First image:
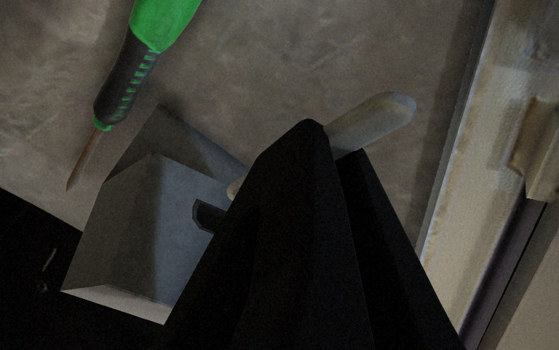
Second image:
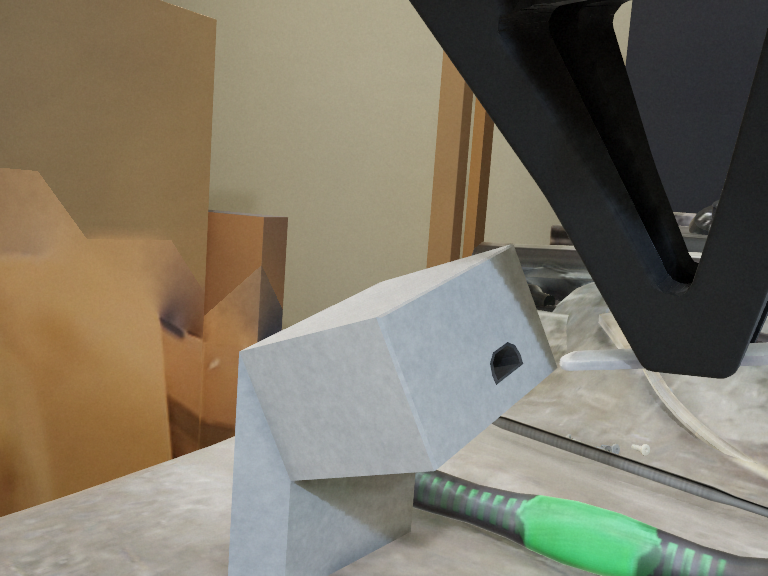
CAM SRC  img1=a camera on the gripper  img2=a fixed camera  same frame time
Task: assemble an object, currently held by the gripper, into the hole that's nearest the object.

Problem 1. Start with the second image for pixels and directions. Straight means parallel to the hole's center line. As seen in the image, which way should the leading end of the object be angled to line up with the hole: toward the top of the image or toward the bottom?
bottom

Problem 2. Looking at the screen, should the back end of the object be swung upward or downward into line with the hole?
upward

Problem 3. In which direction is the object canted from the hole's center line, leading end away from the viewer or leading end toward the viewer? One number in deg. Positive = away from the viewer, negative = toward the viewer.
-3

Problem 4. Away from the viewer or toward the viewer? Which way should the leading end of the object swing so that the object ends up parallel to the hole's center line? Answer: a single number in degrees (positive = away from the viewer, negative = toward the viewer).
3

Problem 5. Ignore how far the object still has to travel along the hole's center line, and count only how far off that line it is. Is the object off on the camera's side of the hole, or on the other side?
the other side
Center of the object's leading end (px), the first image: (234, 200)
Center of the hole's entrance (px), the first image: (215, 220)
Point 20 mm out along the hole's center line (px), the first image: (263, 206)
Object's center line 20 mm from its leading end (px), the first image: (292, 167)
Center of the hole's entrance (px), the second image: (505, 360)
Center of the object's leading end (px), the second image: (560, 359)
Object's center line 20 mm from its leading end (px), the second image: (668, 355)
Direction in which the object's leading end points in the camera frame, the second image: [-0.76, 0.09, 0.64]
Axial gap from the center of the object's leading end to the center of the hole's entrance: 1.06 cm
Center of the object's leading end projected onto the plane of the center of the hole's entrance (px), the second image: (513, 367)
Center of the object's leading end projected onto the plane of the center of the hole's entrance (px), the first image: (211, 208)

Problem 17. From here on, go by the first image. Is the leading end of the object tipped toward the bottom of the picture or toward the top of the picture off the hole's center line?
Down

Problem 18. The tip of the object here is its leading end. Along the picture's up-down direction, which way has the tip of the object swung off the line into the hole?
Downward
